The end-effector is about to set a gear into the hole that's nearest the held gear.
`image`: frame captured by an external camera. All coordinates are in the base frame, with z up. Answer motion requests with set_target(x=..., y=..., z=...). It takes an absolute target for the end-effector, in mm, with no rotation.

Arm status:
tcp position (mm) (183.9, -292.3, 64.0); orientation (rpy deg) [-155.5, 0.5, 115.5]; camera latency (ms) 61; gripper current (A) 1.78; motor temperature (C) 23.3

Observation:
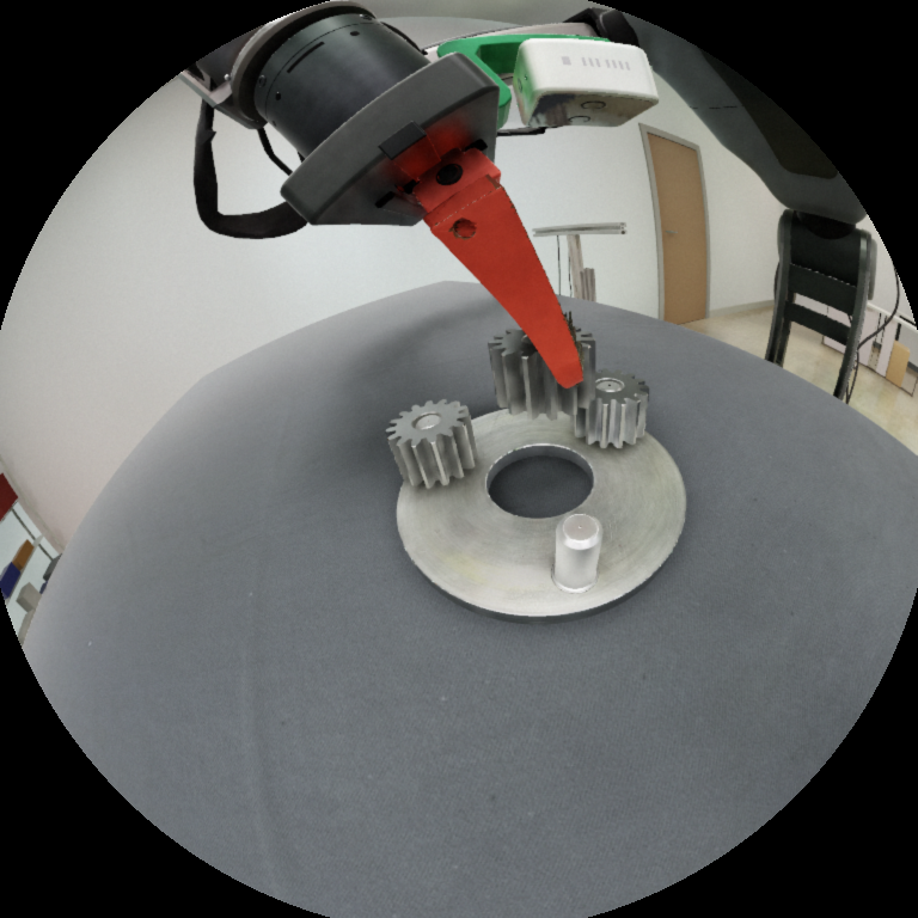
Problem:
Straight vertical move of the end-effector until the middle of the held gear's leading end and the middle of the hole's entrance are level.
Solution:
set_target(x=183.9, y=-292.3, z=27.3)
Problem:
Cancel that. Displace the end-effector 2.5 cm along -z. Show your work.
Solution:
Now at (183.9, -292.3, 64.0)
Move by (0.0, 0.0, -25.0)
x: 183.9 + 0.0 = 183.9
y: -292.3 + 0.0 = -292.3
z: 64.0 - 25.0 = 39.0
So: set_target(x=183.9, y=-292.3, z=39.0)
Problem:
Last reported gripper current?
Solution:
1.78 A
